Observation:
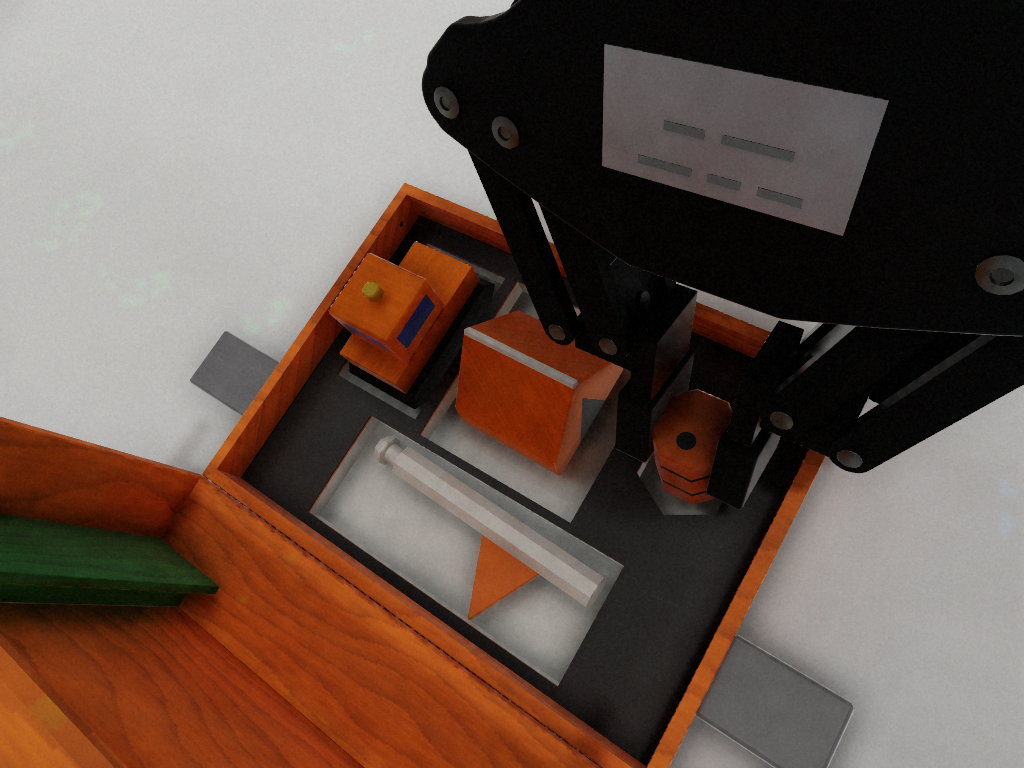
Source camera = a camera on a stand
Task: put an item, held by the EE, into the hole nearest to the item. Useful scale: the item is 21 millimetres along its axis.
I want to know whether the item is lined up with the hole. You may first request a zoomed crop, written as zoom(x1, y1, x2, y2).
zoom(560, 350, 800, 590)
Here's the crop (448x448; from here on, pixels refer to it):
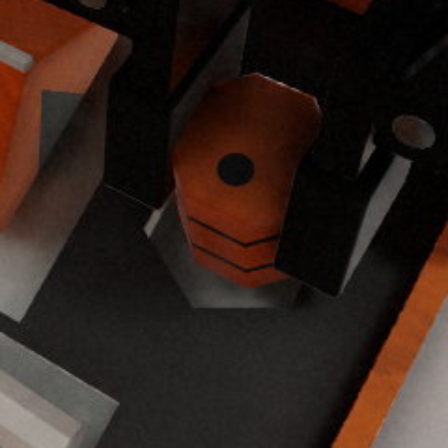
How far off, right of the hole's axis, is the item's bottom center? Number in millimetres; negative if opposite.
2
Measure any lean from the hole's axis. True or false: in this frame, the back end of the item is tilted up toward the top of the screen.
True
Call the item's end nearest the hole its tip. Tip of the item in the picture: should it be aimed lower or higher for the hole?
higher
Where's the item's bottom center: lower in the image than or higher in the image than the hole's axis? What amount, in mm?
0 mm
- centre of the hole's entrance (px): [236, 226]
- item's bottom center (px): [252, 220]
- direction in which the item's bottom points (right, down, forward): [0.24, 0.46, 0.86]
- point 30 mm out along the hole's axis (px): [233, 151]
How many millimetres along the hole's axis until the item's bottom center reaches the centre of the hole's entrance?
Can't tell exactly when looking along the axis: roughly 0 to 7 mm. A side view would help.
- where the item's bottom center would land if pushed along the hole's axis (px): [252, 223]
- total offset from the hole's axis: 2 mm
